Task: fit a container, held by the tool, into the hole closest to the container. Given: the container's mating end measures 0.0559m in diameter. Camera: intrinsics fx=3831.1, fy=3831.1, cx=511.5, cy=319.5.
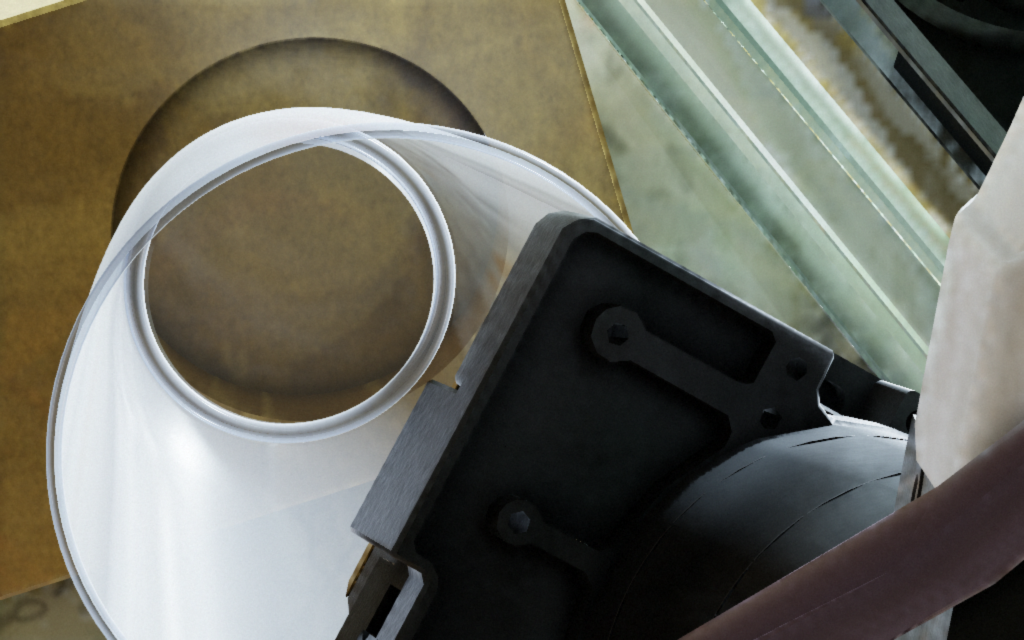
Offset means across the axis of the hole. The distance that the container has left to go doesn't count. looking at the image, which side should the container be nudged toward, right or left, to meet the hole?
right
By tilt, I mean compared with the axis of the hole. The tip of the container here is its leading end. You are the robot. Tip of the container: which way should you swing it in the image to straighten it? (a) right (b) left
a
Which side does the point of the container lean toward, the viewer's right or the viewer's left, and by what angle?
The viewer's left, 3°
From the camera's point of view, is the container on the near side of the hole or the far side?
The far side.
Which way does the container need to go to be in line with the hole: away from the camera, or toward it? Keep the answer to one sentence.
It needs to go toward the camera.
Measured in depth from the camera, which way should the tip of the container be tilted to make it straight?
Toward the camera
